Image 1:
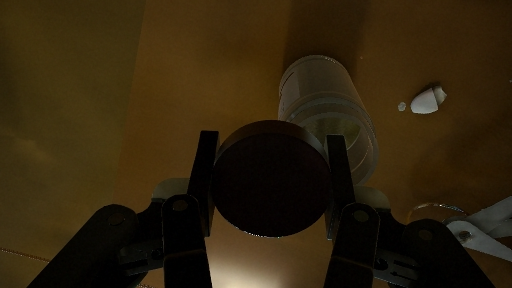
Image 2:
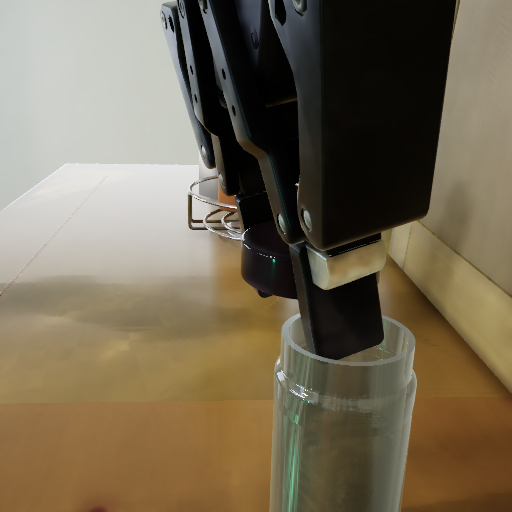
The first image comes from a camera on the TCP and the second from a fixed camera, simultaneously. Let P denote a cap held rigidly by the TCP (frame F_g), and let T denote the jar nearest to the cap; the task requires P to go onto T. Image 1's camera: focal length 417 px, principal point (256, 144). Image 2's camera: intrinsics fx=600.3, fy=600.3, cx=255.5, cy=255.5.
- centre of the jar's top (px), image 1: (329, 156)
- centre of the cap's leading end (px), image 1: (271, 172)
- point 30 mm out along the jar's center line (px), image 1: (338, 198)
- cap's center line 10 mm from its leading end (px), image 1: (271, 186)
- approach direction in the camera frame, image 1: [0.06, -0.43, 0.90]
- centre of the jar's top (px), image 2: (347, 333)
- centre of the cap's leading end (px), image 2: (309, 273)
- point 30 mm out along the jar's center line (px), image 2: (355, 234)
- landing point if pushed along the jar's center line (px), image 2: (308, 304)
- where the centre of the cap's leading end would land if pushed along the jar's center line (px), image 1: (272, 159)
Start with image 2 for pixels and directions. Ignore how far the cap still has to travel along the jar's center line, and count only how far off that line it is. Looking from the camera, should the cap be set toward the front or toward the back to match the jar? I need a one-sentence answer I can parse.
It should be set toward the front.
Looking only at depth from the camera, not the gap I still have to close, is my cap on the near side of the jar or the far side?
It's on the far side.
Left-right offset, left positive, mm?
12.5 mm
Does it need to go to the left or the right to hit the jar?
right
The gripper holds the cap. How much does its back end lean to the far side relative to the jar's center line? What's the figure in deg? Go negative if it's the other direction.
-1.2
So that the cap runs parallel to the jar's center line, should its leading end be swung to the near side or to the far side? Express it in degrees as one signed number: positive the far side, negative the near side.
-1.2
